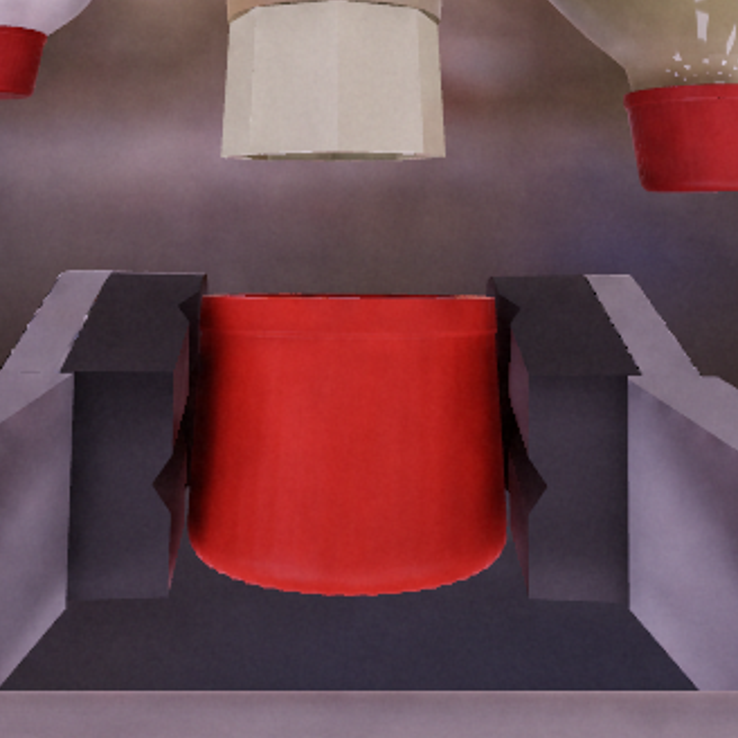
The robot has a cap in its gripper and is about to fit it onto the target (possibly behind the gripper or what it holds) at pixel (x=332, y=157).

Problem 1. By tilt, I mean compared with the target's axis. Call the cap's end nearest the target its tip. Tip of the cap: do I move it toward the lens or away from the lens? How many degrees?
Toward the lens, 5°
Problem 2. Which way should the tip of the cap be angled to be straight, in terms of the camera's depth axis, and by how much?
Toward the camera, 5°
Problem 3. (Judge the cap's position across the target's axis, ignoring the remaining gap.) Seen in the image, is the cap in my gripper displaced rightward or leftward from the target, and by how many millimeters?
Rightward, 2 mm
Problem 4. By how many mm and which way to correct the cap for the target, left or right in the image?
2 mm left
